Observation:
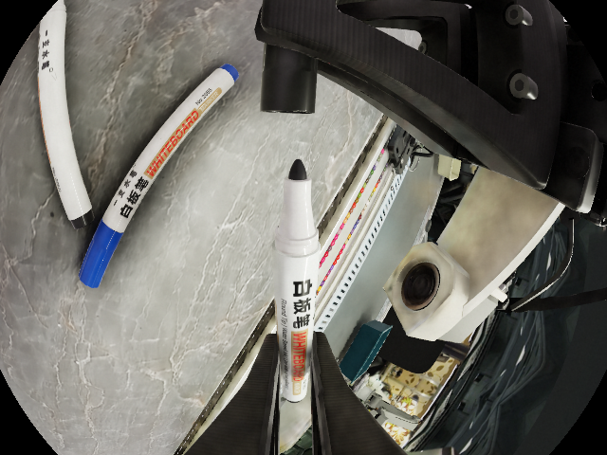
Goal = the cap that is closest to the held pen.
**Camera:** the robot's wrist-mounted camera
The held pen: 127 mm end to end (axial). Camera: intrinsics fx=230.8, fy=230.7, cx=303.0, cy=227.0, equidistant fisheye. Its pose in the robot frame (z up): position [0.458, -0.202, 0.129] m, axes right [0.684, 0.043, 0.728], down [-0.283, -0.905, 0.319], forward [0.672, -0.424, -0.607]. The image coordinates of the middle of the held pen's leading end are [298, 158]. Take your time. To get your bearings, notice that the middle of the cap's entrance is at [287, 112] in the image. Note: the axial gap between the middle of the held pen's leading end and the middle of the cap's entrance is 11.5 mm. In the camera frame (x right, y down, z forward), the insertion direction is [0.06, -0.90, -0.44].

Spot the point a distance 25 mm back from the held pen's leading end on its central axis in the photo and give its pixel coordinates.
[296, 248]

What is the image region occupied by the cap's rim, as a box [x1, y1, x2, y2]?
[263, 110, 311, 113]

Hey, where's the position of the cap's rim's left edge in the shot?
[263, 111]

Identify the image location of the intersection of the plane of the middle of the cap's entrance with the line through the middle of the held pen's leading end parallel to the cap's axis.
[300, 111]

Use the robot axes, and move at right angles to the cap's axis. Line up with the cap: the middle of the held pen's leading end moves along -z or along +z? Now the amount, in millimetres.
6.2 mm -z

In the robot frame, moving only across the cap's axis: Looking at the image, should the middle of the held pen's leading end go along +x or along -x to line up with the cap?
+x

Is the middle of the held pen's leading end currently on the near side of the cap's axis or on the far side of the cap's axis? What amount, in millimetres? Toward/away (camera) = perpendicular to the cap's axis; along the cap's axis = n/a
Can't tell exactly from this view: probably between 13.0 mm to the near side and 8.0 mm to the far side. I'd look again from closer, or from another side.

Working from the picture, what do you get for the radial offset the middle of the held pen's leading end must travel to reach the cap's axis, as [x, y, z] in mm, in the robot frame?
[1.4, 0.1, -6.2]

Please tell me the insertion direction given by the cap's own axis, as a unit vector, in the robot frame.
[0.00, 1.00, 0.02]

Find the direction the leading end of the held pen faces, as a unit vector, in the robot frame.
[-0.02, 1.00, 0.00]
